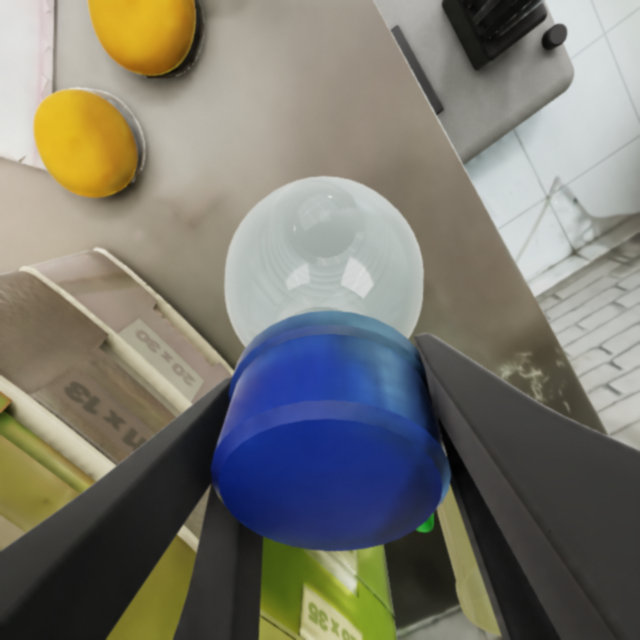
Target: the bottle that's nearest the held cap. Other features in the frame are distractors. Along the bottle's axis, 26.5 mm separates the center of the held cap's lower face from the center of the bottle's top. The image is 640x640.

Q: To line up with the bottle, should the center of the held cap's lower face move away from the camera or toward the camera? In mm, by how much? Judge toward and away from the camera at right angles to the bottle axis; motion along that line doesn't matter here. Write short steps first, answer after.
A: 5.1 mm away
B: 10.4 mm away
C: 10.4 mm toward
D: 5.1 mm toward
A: Leading end at [330, 393], bottle at [321, 354]
Gap along the axis ≈ 26.5 mm
Pushed straight on, it lands at [329, 336]
Its miss has a component of 18.3 px toward the camera
Scale that way ≈ 3.6 px/mm
Offset = 18.3 / 3.6 = 5.1 mm
=> A

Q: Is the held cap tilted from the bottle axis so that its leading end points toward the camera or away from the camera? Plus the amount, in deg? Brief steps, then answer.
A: If it were straight, the held cap would be seen about 32° from end-on
It's seen about 44° from end-on
Its tail end leans 44 - 32 = 12° away from the camera, so its leading end points toward the camera
=> Toward, 12°

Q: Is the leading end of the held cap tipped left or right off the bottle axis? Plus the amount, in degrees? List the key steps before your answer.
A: Leading end at [330, 393]
20 mm back along its center line: [329, 495]
If it were straight, that would be at [332, 473]
The difference has a component of 2.3 px left
At about 7.4 px/mm, that's 2.3 / 7.4 = 0.3 mm
Its tail end leans asin(0.3 / 20) = 1° that way, so its leading end points right
=> Right, 1°

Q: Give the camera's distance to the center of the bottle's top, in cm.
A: 9.4 cm

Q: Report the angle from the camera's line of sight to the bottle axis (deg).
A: 26°

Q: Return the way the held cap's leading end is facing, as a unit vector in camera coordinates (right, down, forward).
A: [0.03, -0.54, 0.84]

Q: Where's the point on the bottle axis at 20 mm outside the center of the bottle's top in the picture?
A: [320, 397]

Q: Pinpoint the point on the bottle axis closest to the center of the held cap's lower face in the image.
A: [320, 416]
